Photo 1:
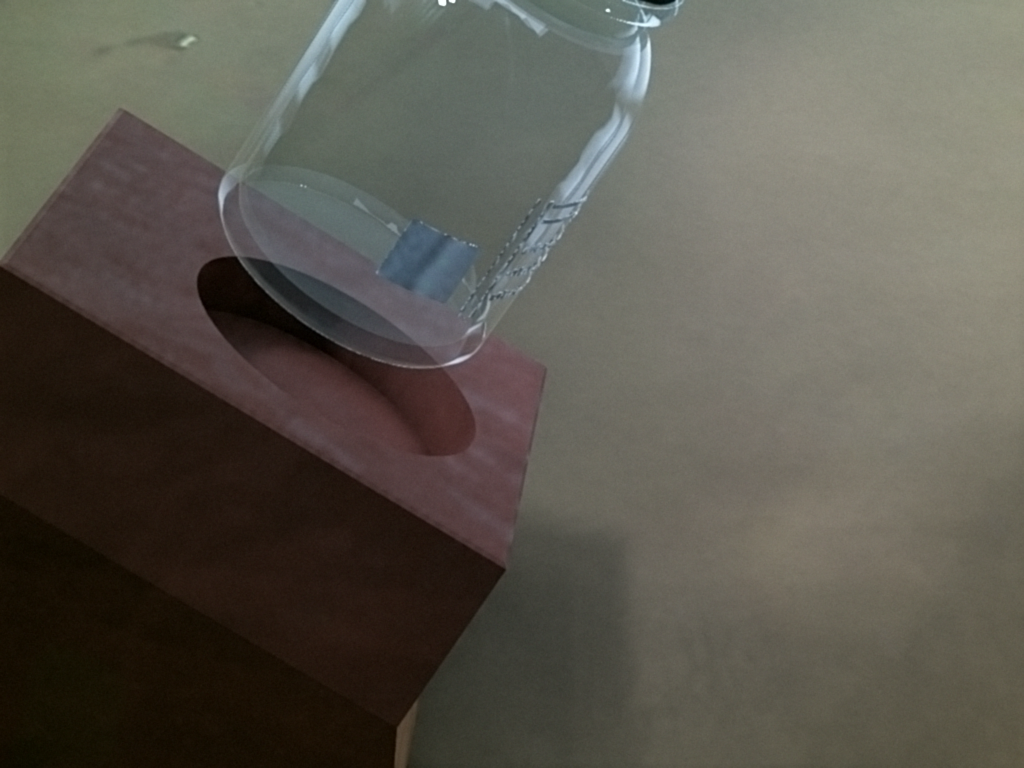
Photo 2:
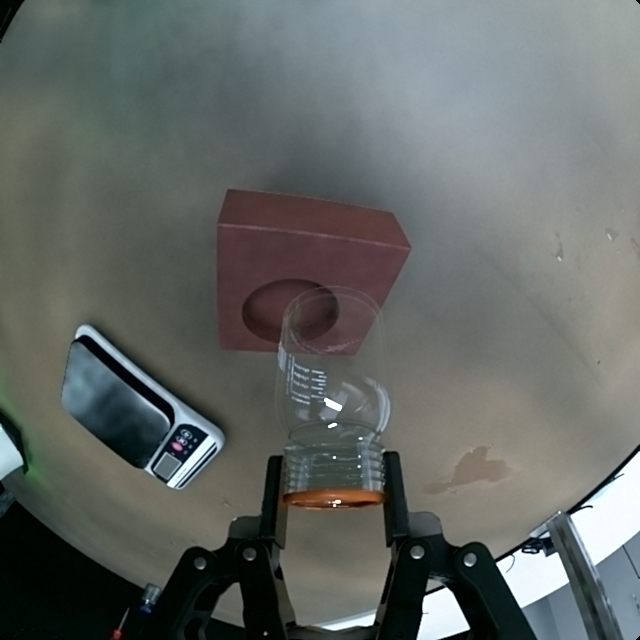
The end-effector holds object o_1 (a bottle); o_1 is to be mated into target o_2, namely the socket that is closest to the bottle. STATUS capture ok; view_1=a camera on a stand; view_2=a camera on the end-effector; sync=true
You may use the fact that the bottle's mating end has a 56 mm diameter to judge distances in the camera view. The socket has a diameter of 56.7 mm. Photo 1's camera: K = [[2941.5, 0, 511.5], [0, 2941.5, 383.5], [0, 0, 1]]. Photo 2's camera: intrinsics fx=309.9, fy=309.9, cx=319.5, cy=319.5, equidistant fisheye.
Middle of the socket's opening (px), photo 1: [338, 354]
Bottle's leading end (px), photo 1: [344, 273]
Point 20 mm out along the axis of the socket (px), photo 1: [396, 263]
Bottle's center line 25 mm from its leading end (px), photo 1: [414, 169]
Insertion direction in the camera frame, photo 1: [-0.52, 0.78, 0.34]
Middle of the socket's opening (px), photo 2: [290, 315]
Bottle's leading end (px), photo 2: [332, 318]
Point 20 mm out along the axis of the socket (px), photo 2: [292, 343]
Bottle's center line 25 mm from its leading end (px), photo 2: [333, 355]
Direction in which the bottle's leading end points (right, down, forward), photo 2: [0.01, -0.76, 0.65]
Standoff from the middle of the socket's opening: 5.2 mm
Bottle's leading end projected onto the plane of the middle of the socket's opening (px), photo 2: [331, 311]
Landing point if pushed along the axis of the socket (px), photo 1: [330, 295]

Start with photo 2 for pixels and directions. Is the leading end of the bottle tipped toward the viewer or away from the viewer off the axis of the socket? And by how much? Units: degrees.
1 degree away

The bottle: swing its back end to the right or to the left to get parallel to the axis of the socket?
Right

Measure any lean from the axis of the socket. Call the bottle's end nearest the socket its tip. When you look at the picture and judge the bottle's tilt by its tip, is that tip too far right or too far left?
The tip is too far right.
